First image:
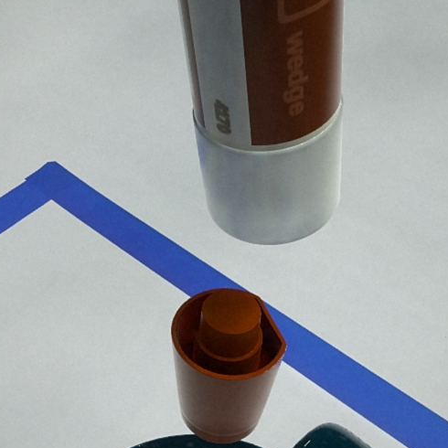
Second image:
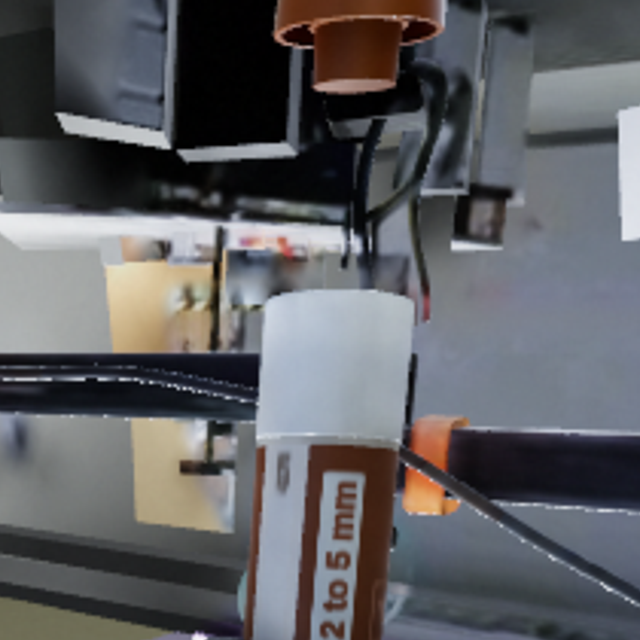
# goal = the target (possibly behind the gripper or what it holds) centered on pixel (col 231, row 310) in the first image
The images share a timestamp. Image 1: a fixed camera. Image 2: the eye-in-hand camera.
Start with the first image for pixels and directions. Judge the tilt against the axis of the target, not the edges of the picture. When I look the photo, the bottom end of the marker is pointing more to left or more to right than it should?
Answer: right

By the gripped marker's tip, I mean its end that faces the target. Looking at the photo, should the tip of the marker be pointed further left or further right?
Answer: It should be pointed further left.

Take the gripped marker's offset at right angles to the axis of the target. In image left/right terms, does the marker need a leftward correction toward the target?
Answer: Yes

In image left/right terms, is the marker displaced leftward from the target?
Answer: No

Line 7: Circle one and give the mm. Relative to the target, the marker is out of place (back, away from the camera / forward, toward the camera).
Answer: Back, away from the camera, 1.9 mm

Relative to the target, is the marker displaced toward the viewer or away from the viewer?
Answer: Away from the viewer

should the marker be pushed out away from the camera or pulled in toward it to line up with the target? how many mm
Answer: pulled in toward the camera, 1.9 mm

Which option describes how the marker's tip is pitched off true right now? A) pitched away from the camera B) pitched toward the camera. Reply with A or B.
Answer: A

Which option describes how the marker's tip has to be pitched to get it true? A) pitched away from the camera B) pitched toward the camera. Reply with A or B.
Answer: B

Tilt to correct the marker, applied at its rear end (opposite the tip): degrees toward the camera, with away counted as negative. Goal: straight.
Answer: -5.3°
